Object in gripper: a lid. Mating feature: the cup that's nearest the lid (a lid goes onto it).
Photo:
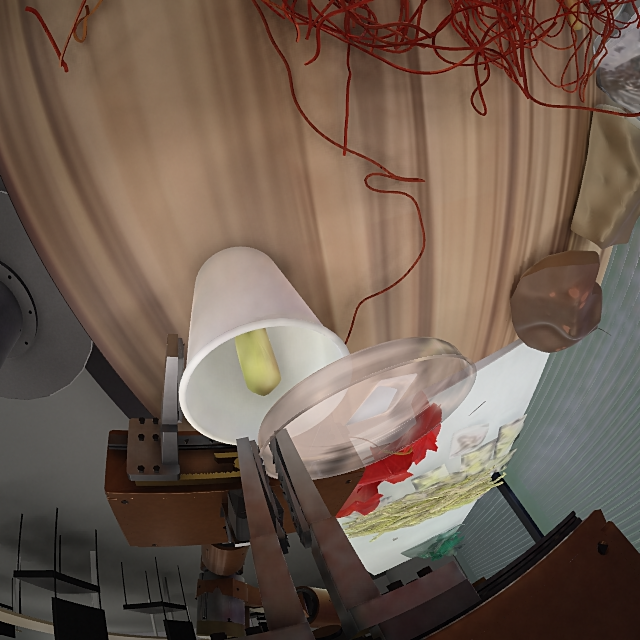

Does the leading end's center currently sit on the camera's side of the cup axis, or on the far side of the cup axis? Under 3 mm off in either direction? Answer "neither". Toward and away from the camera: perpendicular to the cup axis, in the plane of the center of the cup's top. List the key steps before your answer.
Leading end at [363, 409], cup at [270, 395]
Gap along the axis ≈ 14.1 mm
Pushed straight on, it lands at [350, 385]
Its miss has a component of 23.1 px away from the camera
Scale that way ≈ 1.53 px/mm
Offset = 23.1 / 1.53 = 15.1 mm
Answer: Far side

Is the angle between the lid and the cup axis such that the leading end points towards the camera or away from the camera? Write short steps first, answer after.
Leading end at [363, 409]
10 mm back along its center line: [373, 430]
If it were straight, that would be at [374, 427]
The difference has a component of 2.0 px away from the camera
At about 1.23 px/mm, that's 2.0 / 1.23 = 1.6 mm
Its rear end leans asin(1.6 / 10) = 9° that way, so its leading end points towards the camera
Answer: Towards

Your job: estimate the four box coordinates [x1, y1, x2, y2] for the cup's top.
[178, 320, 352, 446]

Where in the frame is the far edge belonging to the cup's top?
[296, 437]

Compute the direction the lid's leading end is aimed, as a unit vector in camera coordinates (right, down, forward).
[-0.32, -0.69, 0.65]

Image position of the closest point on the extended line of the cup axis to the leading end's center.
[279, 423]
